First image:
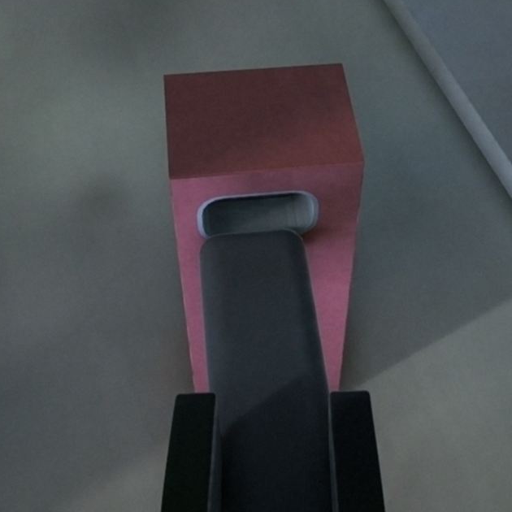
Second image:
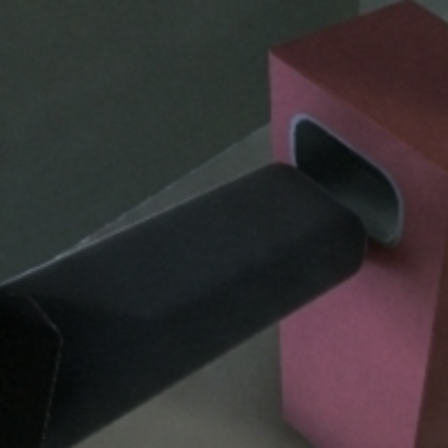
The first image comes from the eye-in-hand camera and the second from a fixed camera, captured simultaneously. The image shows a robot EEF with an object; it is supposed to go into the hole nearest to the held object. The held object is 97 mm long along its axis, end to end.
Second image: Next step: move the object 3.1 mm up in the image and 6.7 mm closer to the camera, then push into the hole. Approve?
Yes. It's already straight, so go ahead.
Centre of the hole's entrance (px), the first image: (258, 216)
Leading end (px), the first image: (250, 241)
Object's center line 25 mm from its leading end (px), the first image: (261, 334)
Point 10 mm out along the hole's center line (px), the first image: (262, 252)
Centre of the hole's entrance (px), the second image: (344, 181)
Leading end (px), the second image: (330, 209)
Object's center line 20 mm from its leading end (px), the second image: (231, 261)
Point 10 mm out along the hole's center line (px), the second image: (296, 206)
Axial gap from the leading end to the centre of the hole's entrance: 1.3 mm
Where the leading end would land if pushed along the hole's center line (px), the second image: (335, 206)
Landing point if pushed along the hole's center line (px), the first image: (249, 237)
